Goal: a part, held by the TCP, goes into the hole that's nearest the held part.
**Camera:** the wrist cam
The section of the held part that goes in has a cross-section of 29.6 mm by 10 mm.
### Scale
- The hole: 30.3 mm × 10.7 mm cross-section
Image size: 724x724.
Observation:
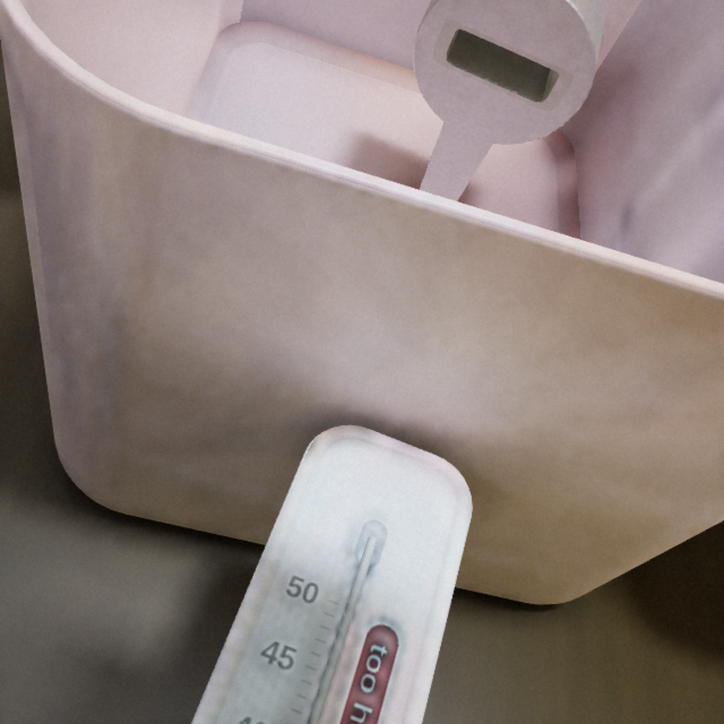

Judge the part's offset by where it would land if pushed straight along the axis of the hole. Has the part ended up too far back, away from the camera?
Yes
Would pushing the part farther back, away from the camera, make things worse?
Yes
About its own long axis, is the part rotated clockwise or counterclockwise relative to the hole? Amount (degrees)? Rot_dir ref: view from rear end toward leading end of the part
Counterclockwise, 3°
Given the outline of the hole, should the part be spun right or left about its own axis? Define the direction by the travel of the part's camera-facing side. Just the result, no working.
Right
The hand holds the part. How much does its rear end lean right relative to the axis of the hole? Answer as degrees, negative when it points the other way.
-1
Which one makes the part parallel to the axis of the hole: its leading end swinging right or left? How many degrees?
Left, 1°
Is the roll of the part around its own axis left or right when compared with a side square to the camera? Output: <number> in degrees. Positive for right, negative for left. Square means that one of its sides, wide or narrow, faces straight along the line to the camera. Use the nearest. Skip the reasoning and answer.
+5
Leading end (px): (396, 452)
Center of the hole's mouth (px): (501, 67)
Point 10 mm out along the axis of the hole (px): (494, 86)
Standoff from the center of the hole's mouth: 124.9 mm
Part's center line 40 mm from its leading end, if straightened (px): (326, 678)
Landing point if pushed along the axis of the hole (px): (511, 78)
